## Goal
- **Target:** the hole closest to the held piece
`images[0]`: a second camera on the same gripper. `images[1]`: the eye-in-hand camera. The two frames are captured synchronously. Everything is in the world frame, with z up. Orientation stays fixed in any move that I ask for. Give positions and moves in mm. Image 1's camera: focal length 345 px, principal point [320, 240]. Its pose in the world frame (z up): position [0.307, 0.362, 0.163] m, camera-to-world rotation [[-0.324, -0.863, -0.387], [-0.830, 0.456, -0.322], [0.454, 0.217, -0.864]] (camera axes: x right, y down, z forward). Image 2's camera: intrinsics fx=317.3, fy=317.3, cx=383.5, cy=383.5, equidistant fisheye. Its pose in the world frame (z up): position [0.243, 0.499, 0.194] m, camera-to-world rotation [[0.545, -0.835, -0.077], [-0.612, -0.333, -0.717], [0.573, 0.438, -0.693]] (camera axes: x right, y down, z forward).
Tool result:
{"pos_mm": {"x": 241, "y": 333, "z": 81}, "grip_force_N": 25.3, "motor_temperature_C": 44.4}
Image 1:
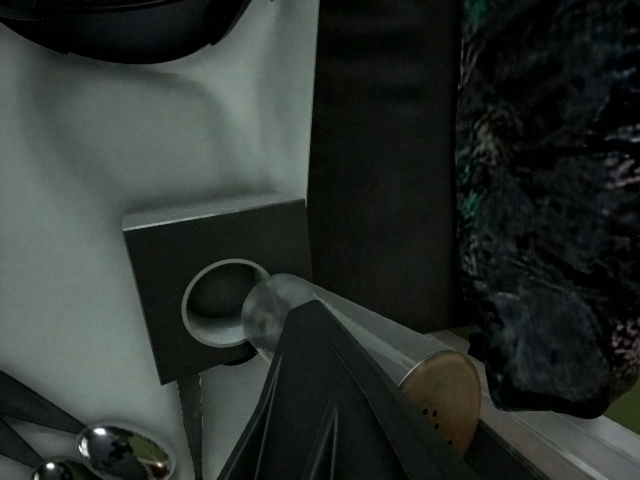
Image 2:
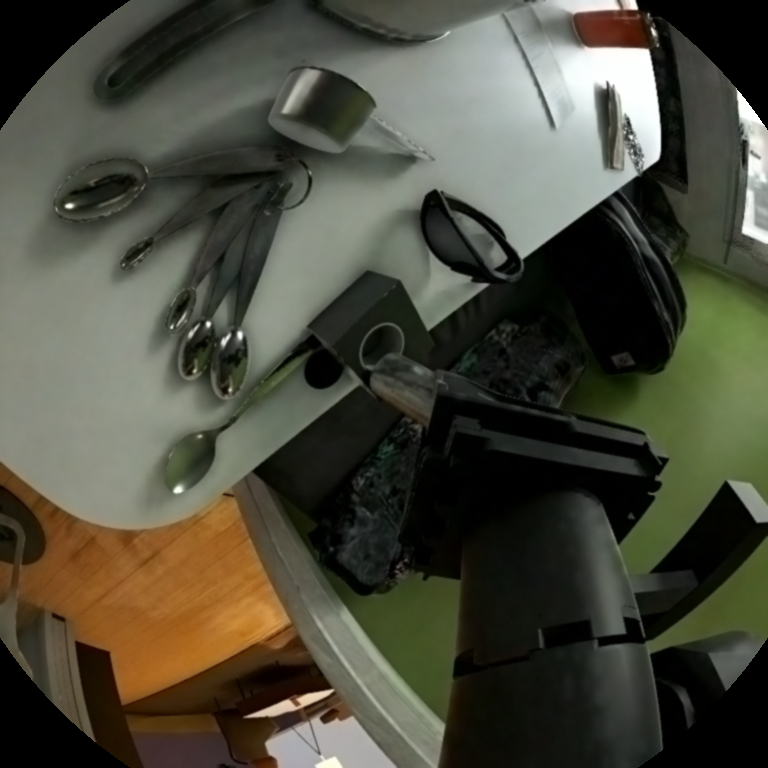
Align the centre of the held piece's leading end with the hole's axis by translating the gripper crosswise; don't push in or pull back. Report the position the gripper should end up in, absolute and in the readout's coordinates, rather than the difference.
{"x": 254, "y": 348, "z": 81}
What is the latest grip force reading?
25.3 N
